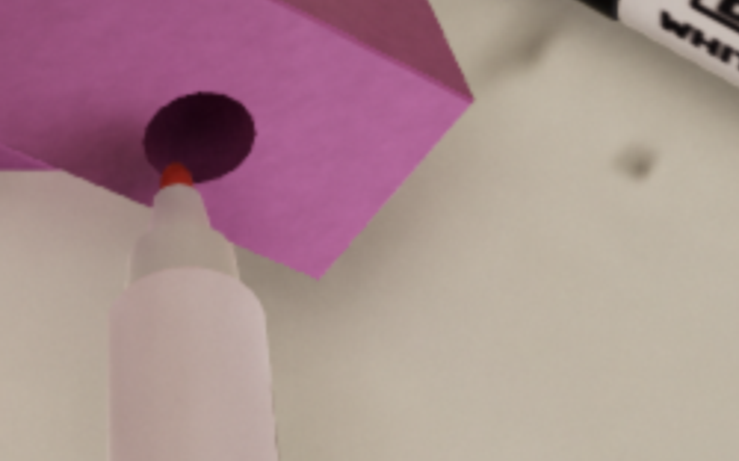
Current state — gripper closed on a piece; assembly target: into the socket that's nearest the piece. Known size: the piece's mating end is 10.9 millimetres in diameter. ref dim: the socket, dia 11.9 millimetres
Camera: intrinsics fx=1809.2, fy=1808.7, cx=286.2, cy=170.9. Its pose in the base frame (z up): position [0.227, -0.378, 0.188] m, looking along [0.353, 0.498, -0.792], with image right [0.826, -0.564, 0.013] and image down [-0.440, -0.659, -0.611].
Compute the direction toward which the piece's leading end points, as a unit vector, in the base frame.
[0.48, 0.85, -0.21]

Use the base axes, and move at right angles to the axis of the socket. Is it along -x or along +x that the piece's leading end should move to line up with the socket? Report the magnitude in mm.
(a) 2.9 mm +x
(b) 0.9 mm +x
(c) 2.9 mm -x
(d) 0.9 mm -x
a

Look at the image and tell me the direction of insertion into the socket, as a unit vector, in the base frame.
[0.38, 0.89, -0.24]

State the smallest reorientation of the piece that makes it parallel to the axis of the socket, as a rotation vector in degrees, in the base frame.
[-1, 2, 6]

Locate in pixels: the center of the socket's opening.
[199, 138]

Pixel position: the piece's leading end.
[175, 165]

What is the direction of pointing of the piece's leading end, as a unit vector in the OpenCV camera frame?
[-0.09, -0.64, 0.76]

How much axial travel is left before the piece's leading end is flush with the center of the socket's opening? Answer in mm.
3.6 mm

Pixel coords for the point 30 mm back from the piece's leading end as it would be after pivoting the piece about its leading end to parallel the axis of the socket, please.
[222, 365]

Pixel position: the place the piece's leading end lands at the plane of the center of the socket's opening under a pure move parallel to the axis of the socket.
[170, 144]
